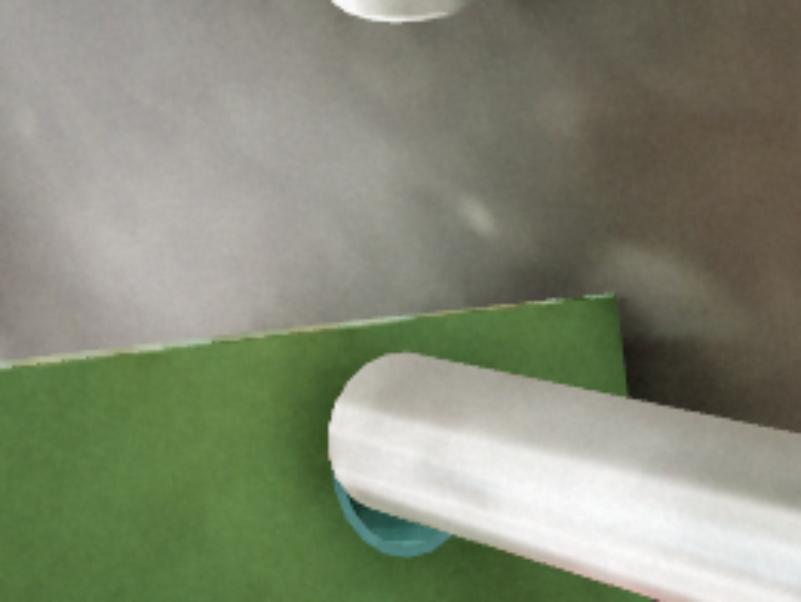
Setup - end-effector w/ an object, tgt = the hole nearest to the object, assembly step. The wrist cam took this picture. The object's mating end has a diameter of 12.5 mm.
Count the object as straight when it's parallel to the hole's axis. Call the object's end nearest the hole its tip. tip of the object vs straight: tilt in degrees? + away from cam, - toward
+7°
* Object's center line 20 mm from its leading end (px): (545, 470)
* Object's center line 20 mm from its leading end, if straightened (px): (573, 419)
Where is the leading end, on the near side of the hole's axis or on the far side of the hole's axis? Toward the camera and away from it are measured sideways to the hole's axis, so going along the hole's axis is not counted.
Near side
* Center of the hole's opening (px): (408, 457)
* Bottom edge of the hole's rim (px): (411, 545)
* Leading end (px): (386, 428)
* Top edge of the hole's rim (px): (404, 369)
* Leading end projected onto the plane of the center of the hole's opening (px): (355, 430)
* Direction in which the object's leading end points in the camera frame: [-0.70, -0.12, 0.70]
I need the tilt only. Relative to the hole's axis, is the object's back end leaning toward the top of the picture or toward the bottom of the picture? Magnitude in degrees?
10° down
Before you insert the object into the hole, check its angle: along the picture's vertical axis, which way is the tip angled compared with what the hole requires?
Up
